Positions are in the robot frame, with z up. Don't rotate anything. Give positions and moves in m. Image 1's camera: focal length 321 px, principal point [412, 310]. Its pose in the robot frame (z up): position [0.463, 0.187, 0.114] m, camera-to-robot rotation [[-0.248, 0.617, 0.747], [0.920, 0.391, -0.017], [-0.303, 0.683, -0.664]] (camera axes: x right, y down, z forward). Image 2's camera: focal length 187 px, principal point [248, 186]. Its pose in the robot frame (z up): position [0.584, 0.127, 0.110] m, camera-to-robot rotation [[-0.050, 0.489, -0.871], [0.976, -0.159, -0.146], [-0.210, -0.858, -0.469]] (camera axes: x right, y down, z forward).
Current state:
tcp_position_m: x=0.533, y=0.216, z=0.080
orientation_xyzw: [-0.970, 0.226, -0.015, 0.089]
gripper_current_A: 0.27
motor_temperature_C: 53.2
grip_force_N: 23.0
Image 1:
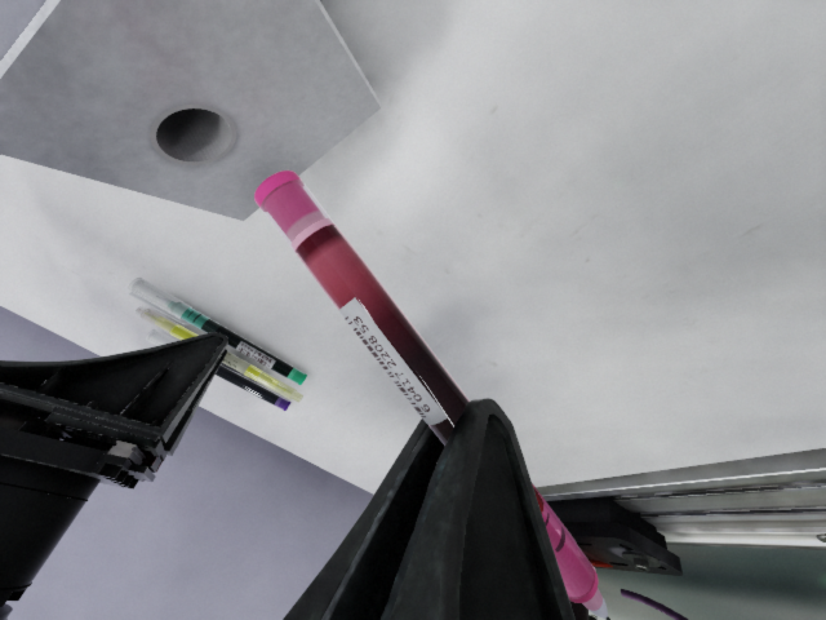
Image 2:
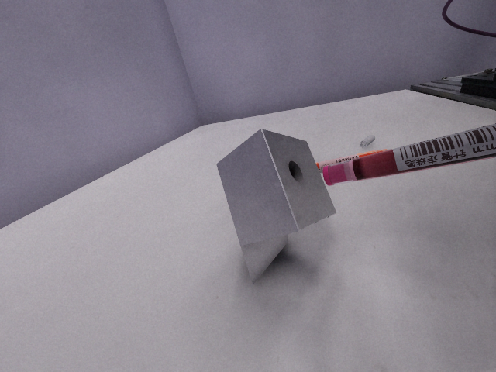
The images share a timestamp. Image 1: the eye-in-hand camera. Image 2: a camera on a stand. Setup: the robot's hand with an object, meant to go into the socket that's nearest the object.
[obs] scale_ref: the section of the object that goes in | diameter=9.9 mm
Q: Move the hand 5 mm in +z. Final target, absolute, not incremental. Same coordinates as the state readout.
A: x=0.533, y=0.216, z=0.085
